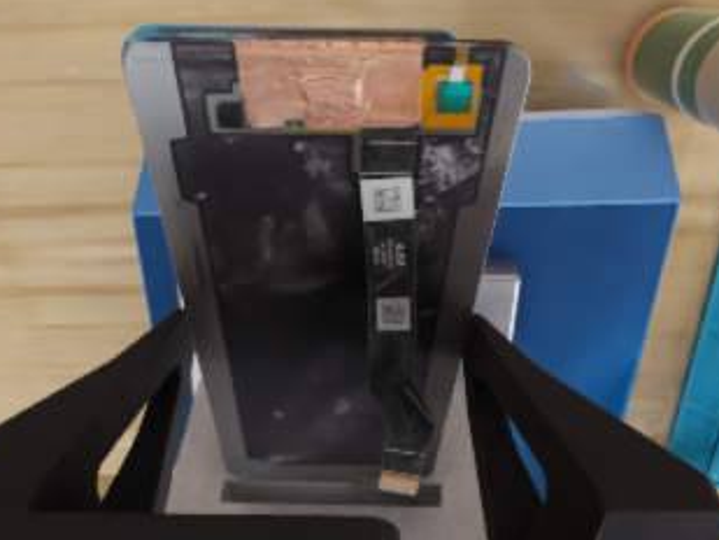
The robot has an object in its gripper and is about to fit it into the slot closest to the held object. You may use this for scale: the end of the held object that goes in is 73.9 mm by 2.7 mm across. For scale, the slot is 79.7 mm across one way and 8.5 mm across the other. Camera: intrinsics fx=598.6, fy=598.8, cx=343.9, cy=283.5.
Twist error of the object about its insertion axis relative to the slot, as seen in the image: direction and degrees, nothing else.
counterclockwise 2°
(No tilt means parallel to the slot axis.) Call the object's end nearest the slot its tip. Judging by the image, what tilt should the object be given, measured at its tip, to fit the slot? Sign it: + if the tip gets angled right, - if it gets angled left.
4°
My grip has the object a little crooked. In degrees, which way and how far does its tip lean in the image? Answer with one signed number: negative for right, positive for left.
4°
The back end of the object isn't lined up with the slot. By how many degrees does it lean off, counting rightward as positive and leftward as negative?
+4°
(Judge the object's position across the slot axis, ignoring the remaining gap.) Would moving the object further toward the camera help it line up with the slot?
Yes
